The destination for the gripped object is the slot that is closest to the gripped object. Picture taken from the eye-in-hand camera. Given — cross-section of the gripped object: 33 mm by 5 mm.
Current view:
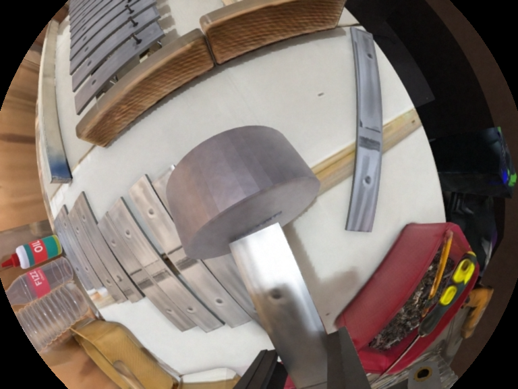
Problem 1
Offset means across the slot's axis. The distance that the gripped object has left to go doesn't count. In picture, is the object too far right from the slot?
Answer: No

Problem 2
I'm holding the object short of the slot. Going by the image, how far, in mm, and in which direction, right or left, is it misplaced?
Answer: 4.1 mm, left

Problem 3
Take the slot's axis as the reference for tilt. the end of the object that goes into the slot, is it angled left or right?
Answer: right

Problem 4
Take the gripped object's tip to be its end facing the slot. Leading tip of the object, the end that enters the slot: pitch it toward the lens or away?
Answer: Away
